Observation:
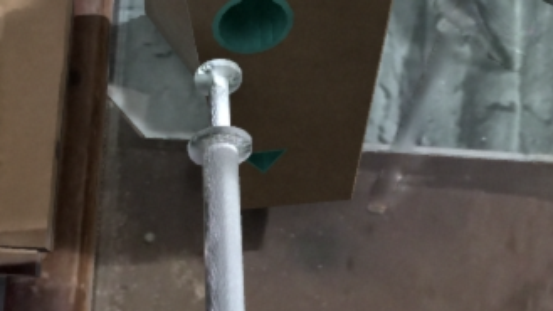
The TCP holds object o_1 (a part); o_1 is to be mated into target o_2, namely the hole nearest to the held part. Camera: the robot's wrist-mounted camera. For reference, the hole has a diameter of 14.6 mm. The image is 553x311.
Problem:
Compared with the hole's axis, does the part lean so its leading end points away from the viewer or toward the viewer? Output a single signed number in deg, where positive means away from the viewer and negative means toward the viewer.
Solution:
0.8
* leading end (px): [217, 75]
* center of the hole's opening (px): [252, 25]
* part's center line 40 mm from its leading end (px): [222, 246]
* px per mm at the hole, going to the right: 4.7
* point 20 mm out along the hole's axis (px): [256, 102]
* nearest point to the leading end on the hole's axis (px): [254, 73]
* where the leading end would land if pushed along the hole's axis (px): [216, 27]
